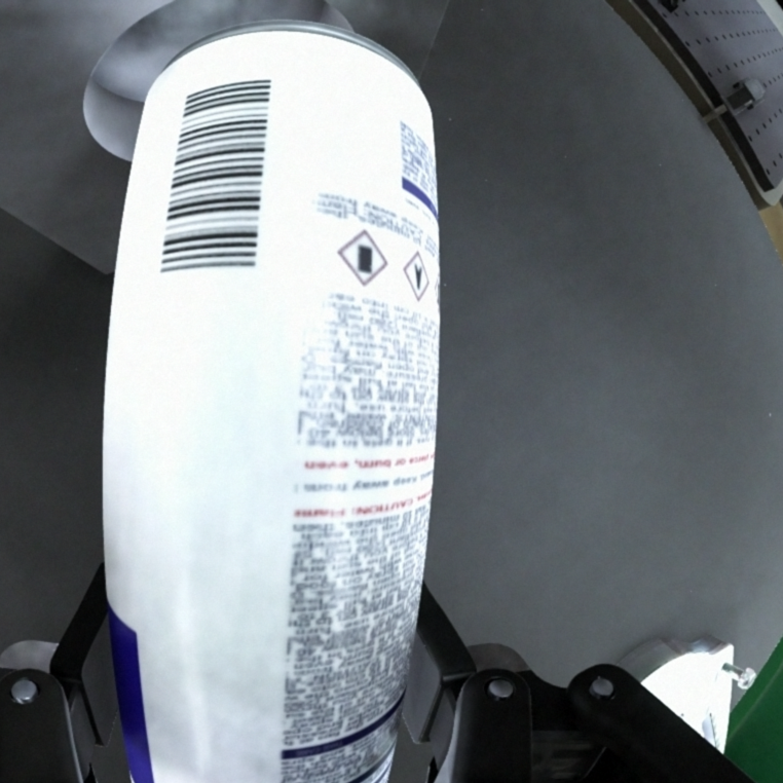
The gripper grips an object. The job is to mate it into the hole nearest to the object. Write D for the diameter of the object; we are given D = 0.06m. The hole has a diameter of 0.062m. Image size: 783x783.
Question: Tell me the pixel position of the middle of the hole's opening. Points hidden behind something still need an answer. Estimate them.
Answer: [225, 92]
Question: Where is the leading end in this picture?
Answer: [288, 112]
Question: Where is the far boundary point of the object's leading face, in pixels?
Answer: [302, 173]
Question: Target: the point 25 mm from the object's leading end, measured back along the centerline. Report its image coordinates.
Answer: [281, 213]
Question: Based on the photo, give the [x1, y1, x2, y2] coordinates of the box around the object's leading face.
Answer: [154, 18, 424, 172]
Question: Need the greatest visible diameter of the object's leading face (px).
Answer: 271
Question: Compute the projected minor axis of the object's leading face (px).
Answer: 154
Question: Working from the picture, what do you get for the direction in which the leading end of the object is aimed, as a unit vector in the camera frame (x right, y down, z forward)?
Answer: [0.05, -1.00, 0.02]
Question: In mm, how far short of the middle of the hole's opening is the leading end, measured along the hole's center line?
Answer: 10 mm
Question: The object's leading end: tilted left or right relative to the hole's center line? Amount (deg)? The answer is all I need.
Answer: 20 deg right
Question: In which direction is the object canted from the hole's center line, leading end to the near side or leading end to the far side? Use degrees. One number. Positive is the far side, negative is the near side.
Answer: 3
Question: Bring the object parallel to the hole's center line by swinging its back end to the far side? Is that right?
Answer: Yes
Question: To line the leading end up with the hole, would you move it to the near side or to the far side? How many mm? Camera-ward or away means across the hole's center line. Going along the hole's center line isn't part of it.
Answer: 2 mm to the near side
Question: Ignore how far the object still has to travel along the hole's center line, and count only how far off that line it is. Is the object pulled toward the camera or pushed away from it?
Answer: pushed
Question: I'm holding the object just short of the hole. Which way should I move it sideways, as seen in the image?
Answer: Left.
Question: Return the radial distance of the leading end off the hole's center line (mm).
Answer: 12
